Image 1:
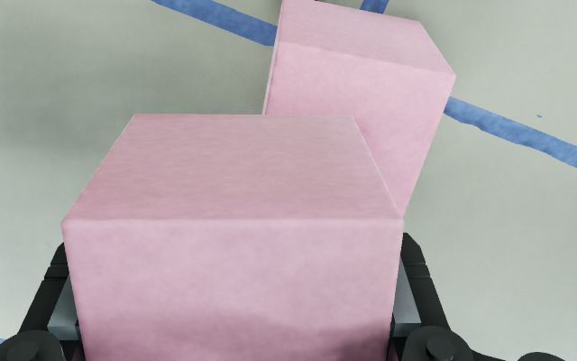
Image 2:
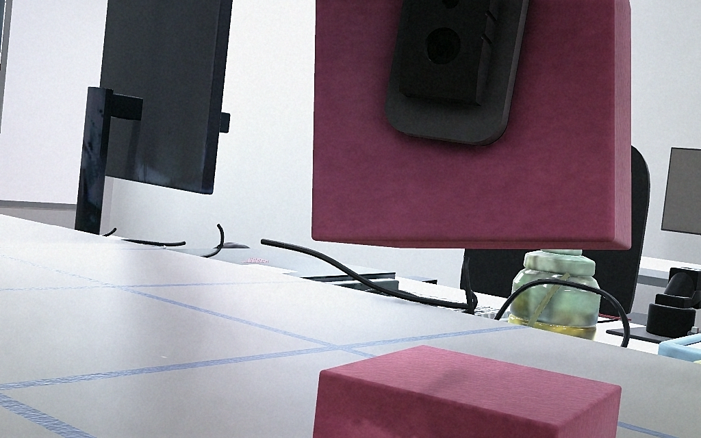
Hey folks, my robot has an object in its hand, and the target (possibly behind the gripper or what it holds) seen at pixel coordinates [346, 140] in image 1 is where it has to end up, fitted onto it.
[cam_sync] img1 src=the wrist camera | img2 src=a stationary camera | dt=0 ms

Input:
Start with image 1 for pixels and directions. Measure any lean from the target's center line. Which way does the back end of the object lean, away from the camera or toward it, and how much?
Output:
Toward the camera, 7 degrees.
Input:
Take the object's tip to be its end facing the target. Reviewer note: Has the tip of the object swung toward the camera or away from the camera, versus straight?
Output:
The tip has swung 7° away from the camera.
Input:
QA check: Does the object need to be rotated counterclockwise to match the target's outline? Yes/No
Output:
No
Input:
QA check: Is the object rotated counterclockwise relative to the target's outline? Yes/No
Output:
Yes
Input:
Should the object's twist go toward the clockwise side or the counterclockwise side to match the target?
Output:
clockwise
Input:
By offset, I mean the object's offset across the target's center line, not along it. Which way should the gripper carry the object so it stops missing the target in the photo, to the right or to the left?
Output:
It should carry it to the right.
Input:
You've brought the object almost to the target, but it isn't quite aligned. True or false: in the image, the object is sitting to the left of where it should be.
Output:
True
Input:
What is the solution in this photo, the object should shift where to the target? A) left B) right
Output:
B
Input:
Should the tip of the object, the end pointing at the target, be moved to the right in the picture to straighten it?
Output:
Yes
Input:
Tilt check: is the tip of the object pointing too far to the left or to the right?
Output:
left
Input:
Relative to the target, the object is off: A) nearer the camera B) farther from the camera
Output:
B
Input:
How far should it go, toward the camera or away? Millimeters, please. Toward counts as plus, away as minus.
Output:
+3.2 mm
